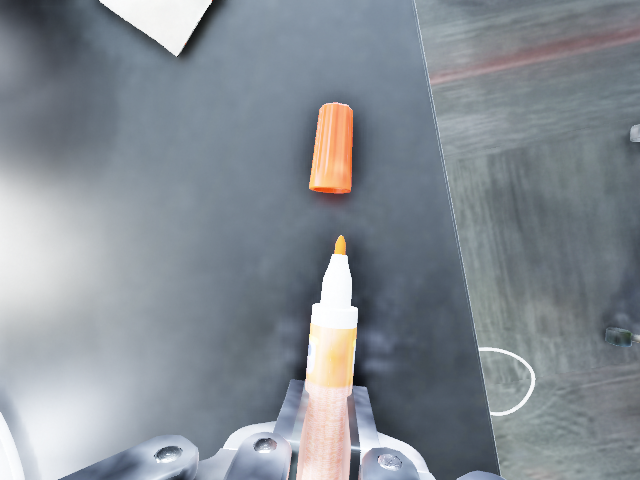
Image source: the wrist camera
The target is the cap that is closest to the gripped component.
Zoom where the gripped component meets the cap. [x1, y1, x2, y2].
[250, 150, 420, 320]
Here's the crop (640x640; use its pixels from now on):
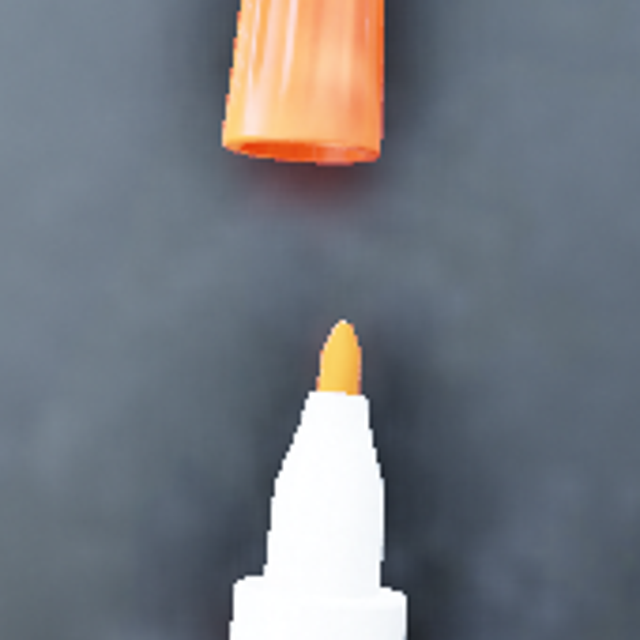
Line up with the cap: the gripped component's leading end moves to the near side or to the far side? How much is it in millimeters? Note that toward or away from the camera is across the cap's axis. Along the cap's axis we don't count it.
Hard to tell from this view: probably between 7 mm to the near side and 4 mm to the far side. A closer look or another angle would help.
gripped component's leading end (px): (344, 320)
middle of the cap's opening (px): (301, 151)
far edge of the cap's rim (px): (301, 159)
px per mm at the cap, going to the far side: 1.5
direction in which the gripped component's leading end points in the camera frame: [0.09, -0.99, 0.07]
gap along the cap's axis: 15 mm
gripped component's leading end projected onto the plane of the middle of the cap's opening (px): (357, 161)
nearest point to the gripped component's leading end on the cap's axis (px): (288, 316)
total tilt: 6°
